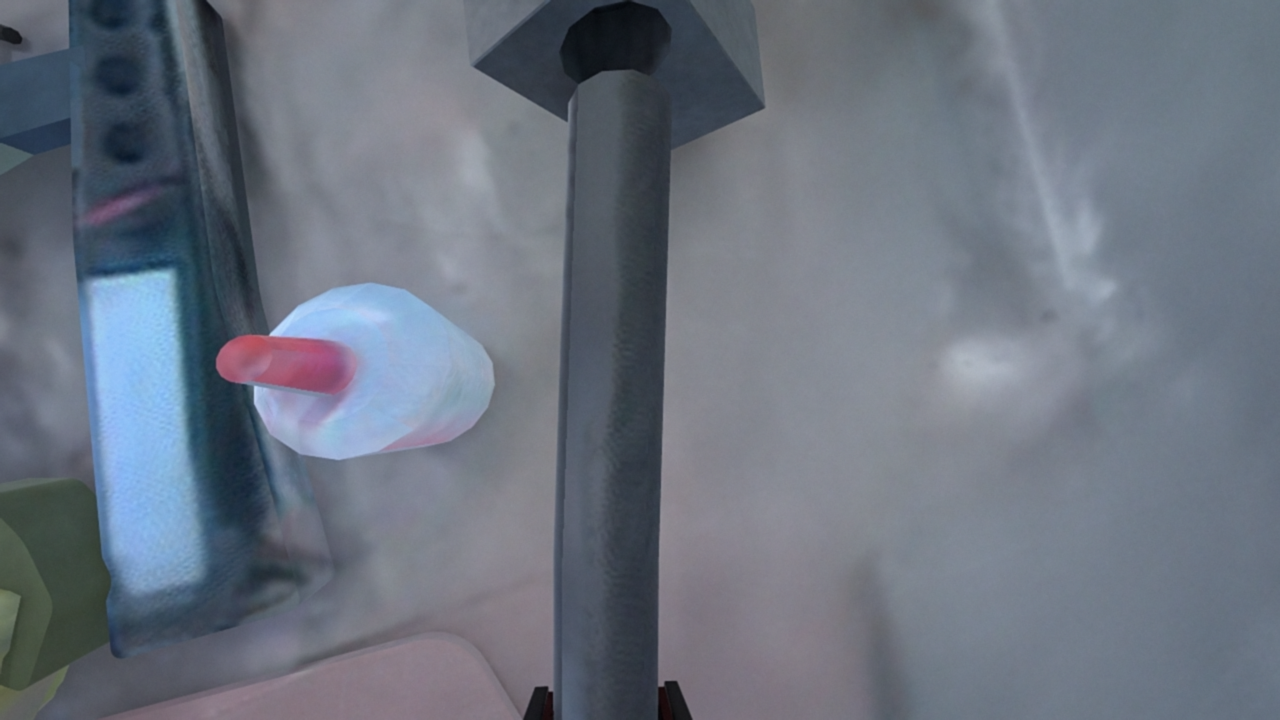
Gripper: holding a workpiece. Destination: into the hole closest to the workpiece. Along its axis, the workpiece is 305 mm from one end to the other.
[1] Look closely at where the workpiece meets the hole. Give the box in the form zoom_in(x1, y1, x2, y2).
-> zoom_in(320, 0, 980, 660)
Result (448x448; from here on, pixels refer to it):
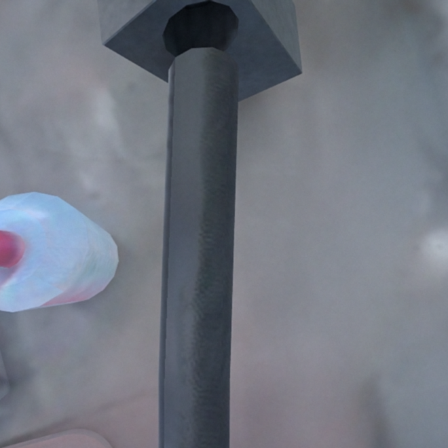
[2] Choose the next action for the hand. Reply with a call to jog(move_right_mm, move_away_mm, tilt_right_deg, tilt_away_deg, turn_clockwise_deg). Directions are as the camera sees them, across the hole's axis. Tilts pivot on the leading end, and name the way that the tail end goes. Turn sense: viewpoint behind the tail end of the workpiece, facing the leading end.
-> jog(0.4, -4.2, 7, 4, 0)
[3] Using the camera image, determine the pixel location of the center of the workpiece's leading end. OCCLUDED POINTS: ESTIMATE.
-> [203, 73]
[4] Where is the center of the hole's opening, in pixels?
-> [200, 35]
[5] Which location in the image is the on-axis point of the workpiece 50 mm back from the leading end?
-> [201, 168]
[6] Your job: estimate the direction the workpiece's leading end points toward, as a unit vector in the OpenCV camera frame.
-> [0.02, -1.00, 0.07]
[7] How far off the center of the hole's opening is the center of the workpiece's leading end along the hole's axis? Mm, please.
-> 17 mm
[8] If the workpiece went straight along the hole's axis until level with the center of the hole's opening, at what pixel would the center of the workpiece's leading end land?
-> [200, 41]
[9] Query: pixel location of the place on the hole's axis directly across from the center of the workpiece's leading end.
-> [204, 68]
